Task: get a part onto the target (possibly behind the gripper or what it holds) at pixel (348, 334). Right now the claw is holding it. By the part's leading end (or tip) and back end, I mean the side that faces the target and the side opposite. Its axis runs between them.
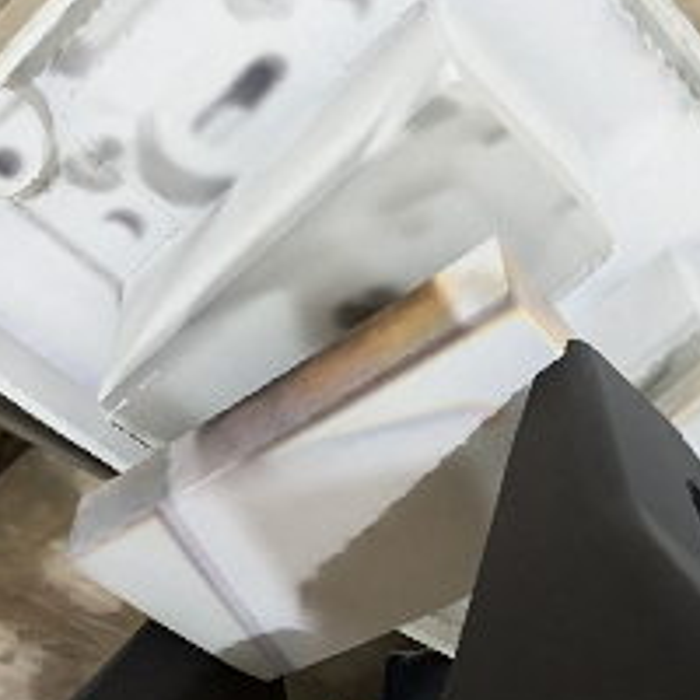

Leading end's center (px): (364,482)
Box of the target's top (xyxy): [86, 73, 623, 525]
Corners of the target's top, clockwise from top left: (86,409), (457,73), (623,246), (266,525)
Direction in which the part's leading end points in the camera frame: [-0.01, -0.44, 0.90]
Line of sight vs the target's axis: 36°
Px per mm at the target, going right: 11.2
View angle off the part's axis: 45°
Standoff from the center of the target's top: 9 mm
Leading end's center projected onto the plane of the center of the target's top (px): (355,416)

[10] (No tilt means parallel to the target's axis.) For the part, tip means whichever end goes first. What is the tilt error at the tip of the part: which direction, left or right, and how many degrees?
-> Right, 6°

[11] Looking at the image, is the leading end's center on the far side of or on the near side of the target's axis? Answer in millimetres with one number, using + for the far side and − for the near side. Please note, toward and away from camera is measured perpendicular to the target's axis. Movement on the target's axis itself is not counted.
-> 10

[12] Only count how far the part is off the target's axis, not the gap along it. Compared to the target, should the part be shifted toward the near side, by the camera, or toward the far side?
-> Toward the near side, 10 mm.

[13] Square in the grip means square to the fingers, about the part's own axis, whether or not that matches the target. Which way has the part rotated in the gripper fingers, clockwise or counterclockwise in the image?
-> Clockwise

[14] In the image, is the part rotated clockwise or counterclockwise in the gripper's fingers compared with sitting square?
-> clockwise

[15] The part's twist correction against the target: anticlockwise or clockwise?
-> The twist correction is anticlockwise.
